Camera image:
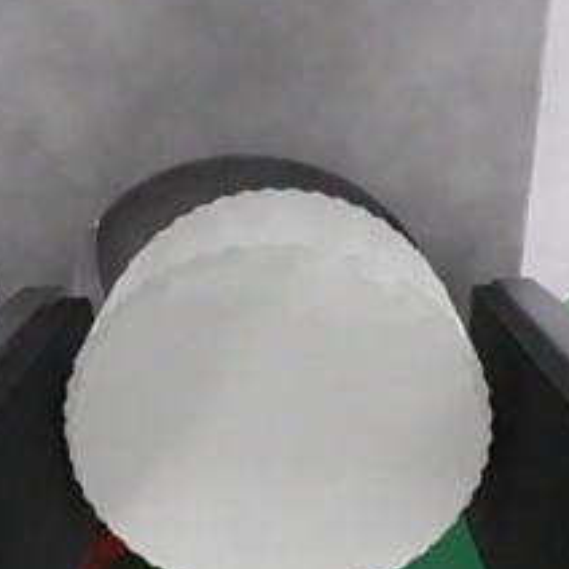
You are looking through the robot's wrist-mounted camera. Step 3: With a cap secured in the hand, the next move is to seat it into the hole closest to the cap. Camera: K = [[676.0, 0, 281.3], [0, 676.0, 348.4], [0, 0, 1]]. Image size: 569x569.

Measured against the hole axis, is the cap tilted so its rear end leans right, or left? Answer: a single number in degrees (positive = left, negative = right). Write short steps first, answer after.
Leading end at (279,355)
10 mm back along its center line: (278,402)
If it were straight, that would be at (276,418)
The difference has a component of 0.7 px right
At about 9.92 px/mm, that's 0.7 / 9.92 = 0.1 mm
Its rear end leans asin(0.1 / 10) = 1° that way, so its leading end points left
Answer: -1
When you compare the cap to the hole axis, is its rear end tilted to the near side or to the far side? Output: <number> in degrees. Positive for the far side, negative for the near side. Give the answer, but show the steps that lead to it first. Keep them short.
If it were straight, the cap would be seen about 39° from end-on
It's seen about 28° from end-on
Its rear end leans 39 - 28 = 11° to the near side, so its leading end points to the far side
Answer: -11
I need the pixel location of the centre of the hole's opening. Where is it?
(252,325)
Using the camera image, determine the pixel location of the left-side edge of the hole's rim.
(73,309)
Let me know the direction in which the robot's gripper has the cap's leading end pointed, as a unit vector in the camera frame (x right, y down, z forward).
[0.01, -0.46, 0.89]
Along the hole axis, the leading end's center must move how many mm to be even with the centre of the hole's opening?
5.4 mm
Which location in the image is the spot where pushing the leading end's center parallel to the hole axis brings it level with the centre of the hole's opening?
(281,327)
